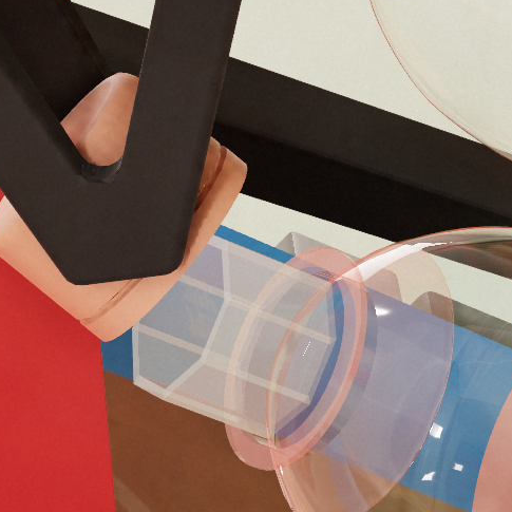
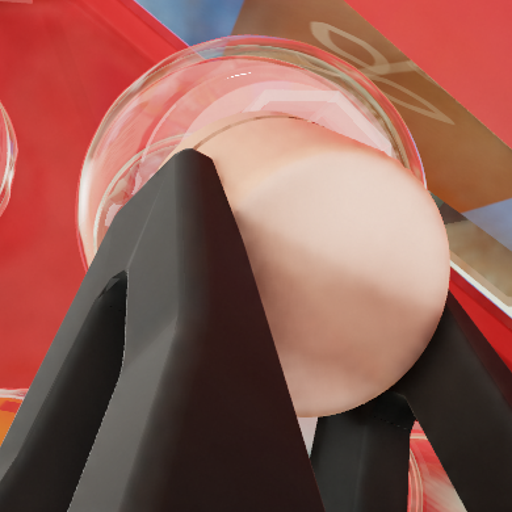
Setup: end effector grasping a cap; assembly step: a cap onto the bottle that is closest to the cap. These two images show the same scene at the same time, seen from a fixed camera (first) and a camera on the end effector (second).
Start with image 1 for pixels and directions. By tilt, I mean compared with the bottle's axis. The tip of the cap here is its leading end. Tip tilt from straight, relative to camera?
16° toward the camera.
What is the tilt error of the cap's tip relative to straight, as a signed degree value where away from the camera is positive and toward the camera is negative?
-16°
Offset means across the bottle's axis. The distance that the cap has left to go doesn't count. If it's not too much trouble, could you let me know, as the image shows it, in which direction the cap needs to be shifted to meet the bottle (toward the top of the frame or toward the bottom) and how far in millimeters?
Toward the bottom of the frame, 7.3 mm
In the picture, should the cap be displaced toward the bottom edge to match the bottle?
Yes
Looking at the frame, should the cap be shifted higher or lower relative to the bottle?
Lower
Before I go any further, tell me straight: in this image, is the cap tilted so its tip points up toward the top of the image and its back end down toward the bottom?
No
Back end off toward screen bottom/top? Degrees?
Toward screen top, 17°
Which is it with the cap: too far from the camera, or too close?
Too close to the camera, 7.0 mm.
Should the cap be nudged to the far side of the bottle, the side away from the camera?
Yes
